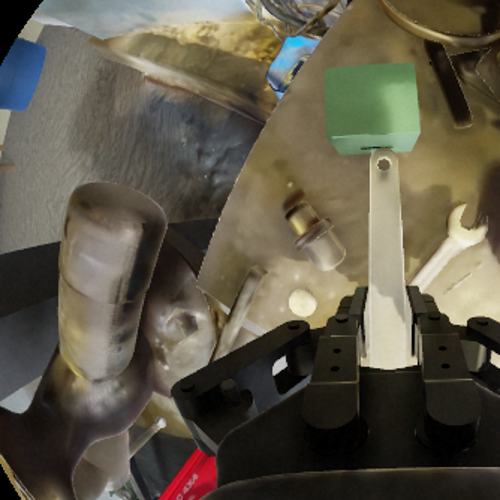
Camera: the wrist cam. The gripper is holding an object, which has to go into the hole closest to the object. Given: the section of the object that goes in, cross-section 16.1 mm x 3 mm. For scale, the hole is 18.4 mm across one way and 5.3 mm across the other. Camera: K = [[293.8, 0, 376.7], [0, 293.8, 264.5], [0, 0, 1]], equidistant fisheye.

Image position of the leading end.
(383, 147)

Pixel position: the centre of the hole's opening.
(376, 147)

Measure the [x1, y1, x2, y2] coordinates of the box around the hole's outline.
[360, 145, 393, 149]

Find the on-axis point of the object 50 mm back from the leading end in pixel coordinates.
(385, 238)

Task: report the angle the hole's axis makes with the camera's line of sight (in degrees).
78.3 degrees

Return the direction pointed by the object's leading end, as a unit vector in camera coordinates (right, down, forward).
[-0.02, -1.00, -0.05]

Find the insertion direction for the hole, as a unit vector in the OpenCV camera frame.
[-0.05, -0.98, -0.19]

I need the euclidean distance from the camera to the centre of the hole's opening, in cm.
16.8 cm

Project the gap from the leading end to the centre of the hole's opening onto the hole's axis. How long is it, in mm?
1.1 mm

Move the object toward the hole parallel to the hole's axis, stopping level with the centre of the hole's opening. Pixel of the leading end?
(383, 145)

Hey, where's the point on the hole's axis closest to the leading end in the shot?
(377, 149)

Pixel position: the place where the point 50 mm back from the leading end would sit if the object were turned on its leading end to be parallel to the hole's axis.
(388, 238)

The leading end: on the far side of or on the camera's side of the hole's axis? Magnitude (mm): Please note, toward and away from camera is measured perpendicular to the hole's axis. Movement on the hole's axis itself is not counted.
Hard to tell from this view: somewhere between 8.0 mm to the camera's side and 10.0 mm to the far side. I'd look again from closer, or from another side.

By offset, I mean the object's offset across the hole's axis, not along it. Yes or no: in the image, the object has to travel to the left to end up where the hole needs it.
Yes

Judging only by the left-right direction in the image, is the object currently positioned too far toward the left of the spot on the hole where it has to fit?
No

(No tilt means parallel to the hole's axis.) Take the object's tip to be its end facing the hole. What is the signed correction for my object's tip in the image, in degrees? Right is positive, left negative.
-1.5°

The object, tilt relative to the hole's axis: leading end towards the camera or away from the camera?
Away

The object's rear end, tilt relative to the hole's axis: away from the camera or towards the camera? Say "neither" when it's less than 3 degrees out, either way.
Towards
